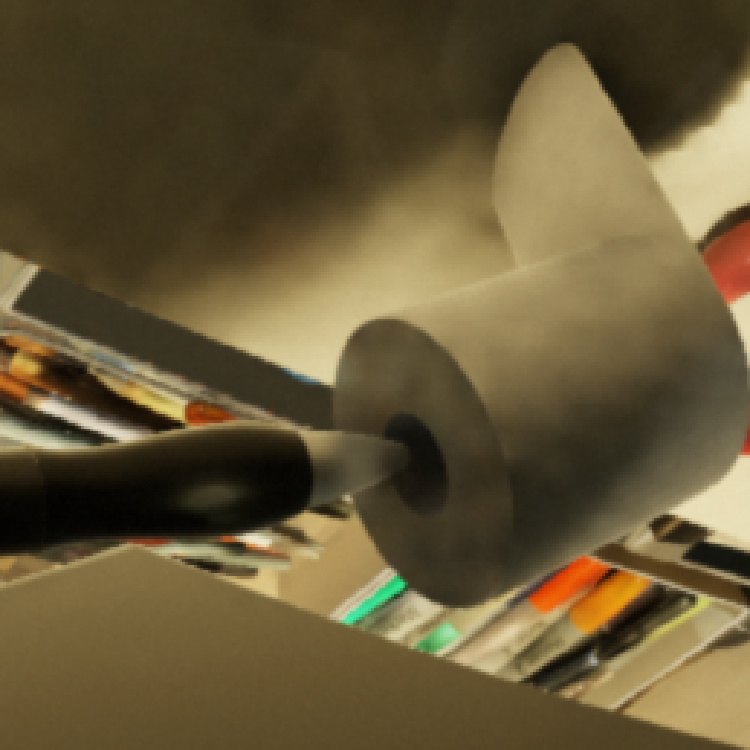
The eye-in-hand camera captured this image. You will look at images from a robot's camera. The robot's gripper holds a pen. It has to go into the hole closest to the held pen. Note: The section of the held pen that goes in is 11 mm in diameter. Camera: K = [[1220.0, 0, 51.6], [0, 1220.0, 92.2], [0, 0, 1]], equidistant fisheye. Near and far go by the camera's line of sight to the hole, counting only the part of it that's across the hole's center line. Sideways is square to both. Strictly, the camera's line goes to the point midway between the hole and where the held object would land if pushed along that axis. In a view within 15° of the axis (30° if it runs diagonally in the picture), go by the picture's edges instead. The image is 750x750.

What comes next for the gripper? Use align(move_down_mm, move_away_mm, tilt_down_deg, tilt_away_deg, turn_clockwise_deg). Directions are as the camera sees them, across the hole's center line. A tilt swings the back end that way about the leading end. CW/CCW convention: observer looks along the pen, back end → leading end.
align(1.6, -0.1, 10, 5, 0)
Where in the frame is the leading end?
(406, 454)
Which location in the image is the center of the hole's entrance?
(414, 465)
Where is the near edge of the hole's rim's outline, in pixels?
(442, 455)
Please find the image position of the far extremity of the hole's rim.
(389, 475)
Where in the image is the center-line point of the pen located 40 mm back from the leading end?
(100, 493)
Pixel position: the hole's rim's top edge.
(396, 413)
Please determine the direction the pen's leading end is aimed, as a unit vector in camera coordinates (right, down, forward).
[0.94, 0.02, 0.33]
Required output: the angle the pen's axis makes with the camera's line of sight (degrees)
55.0 degrees
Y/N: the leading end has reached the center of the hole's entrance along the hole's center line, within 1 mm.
yes
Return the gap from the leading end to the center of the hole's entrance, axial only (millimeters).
0.6 mm
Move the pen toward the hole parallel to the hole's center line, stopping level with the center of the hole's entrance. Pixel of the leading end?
(409, 453)
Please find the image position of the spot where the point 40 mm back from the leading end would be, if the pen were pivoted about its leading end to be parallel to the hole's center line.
(103, 558)
